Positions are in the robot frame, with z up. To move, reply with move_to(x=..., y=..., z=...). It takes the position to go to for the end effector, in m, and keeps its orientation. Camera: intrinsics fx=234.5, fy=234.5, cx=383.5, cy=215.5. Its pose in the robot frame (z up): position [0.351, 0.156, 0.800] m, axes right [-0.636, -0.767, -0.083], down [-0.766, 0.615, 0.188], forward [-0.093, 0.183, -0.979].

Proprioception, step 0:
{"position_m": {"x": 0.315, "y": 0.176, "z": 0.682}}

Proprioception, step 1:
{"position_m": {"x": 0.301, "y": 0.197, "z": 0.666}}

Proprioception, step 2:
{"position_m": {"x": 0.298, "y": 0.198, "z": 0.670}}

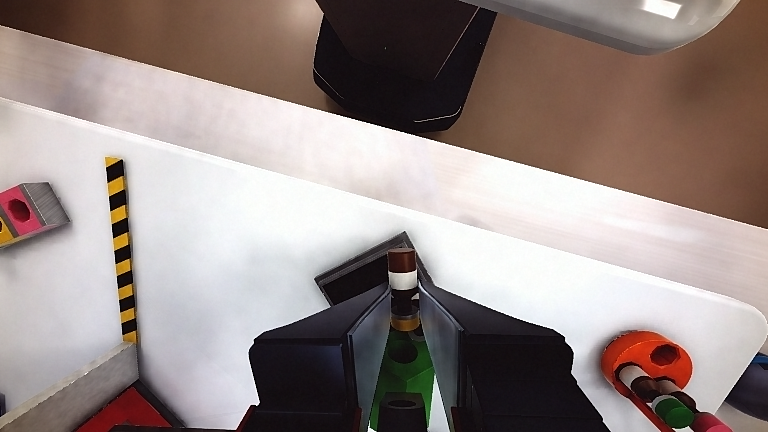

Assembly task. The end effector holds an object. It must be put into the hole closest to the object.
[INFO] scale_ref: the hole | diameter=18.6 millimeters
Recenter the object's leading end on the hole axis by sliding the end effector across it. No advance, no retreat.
move_to(x=0.298, y=0.198, z=0.666)
